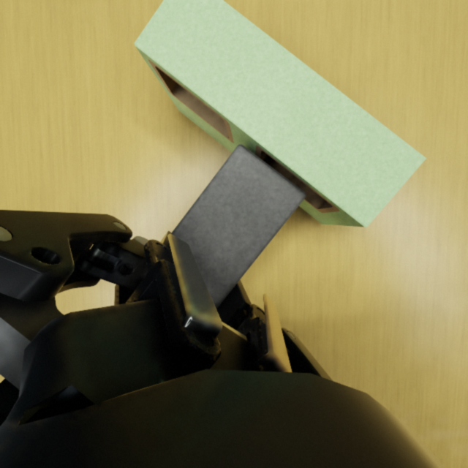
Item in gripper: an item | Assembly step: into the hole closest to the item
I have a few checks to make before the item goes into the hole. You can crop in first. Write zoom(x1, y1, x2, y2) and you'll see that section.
zoom(100, 80, 350, 330)
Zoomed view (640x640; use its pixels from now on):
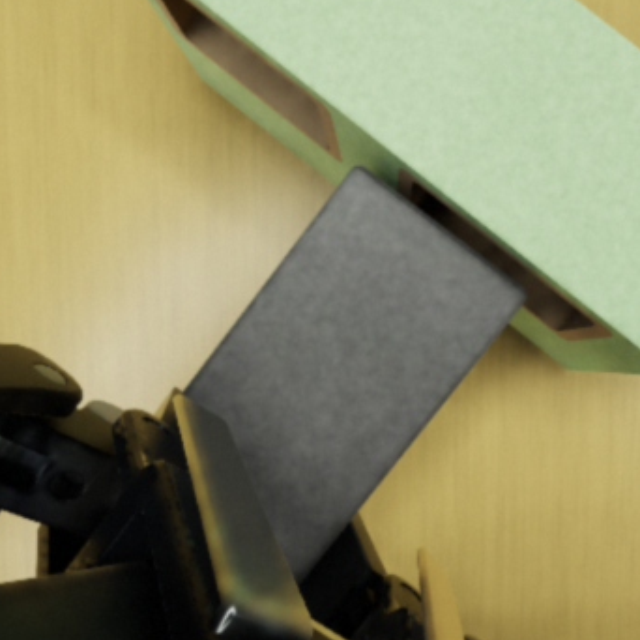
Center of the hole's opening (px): [492, 263]
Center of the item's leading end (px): [438, 238]
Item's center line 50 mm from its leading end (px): [316, 398]
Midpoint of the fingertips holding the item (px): [244, 480]
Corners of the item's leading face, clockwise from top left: [357, 158], [533, 291], [505, 305], [362, 196]
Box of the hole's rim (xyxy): [408, 179, 597, 331]
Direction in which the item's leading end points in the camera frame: [0.61, -0.79, -0.08]
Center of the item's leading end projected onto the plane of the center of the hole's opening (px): [445, 230]
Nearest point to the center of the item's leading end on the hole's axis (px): [485, 271]
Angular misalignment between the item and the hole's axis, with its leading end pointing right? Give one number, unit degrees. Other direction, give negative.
-1.1
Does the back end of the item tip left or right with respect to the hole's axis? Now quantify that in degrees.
Right, 1.1 degrees
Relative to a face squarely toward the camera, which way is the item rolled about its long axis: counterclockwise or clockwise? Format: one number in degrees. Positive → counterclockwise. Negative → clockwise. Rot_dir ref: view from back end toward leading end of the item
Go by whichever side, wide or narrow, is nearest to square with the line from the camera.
3.0
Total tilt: 1.2 degrees
